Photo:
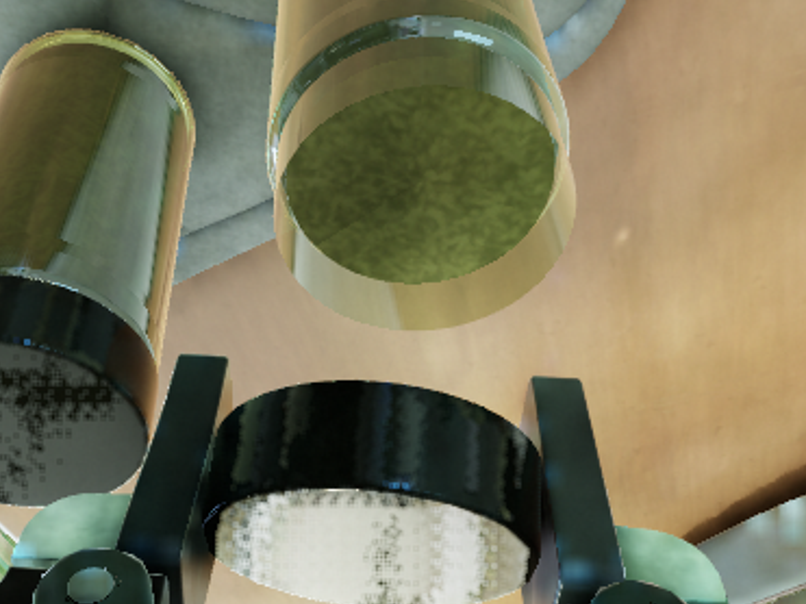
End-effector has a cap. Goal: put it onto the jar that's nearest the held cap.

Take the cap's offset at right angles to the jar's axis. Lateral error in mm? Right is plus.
-8.8 mm
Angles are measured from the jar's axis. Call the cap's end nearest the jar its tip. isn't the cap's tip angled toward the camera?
yes
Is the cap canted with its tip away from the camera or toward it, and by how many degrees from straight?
Tip toward the camera, 12°
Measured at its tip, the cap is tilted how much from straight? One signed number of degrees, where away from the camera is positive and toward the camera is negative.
-12°
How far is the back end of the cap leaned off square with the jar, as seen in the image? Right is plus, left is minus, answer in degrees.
-8°
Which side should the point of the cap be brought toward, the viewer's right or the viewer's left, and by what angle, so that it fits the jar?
The viewer's left, 8°
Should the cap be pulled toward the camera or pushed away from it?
pulled
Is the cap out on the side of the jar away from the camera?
Yes
